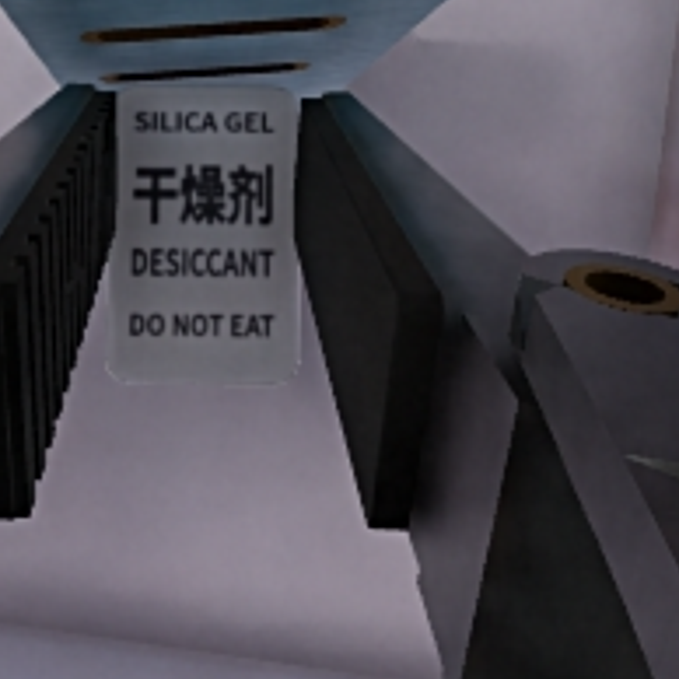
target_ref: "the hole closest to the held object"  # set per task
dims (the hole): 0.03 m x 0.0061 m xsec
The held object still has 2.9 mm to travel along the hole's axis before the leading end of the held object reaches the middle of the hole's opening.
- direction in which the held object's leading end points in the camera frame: [0.01, -0.99, 0.14]
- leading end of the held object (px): (205, 84)
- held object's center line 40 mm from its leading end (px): (201, 348)
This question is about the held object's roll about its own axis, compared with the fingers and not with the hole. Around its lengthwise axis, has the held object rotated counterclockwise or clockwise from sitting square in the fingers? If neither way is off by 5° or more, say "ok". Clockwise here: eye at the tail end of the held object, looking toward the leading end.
ok
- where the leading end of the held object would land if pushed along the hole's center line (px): (203, 65)
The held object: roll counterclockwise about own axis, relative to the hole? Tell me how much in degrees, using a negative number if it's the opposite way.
3
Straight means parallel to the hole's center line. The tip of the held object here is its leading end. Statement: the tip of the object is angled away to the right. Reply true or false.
true
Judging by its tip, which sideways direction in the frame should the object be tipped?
Left
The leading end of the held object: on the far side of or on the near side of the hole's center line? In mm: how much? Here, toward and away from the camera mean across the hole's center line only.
Unclear from this view: somewhere between 8 mm to the near side and 4 mm to the far side. I'd look again from closer, or from another side.
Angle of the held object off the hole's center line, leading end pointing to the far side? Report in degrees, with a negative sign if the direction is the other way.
7
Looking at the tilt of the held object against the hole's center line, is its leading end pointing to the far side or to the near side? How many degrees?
far side, 7°
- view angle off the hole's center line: 78°
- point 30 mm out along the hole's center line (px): (219, 259)
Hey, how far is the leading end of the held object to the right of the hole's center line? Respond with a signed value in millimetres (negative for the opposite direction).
0
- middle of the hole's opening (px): (205, 72)
